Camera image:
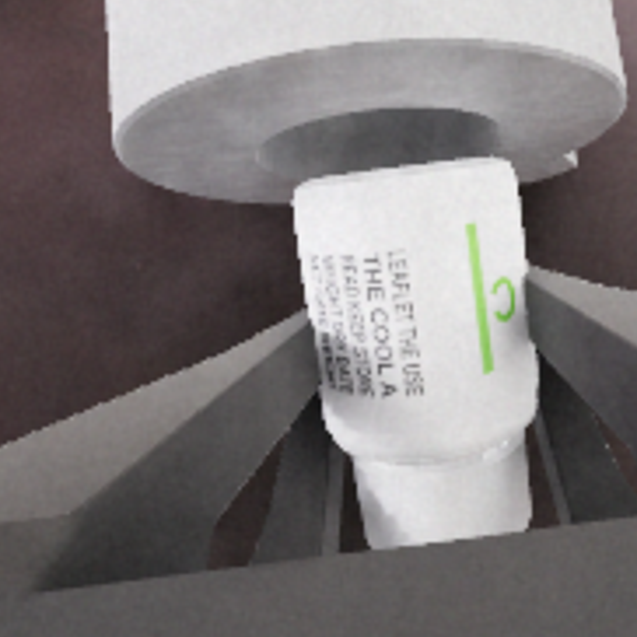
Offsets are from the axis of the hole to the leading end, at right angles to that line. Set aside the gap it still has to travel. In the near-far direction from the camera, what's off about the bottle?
It's too near the camera.

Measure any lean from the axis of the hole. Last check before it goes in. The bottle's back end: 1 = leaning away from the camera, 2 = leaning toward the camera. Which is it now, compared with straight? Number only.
1

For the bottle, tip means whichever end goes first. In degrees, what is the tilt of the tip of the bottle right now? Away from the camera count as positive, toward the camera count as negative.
-15°

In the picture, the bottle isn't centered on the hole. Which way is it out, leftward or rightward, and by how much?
Rightward, 2.8 mm

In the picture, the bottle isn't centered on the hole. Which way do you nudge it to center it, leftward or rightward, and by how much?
Leftward, 2.8 mm

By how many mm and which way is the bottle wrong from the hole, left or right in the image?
2.8 mm right
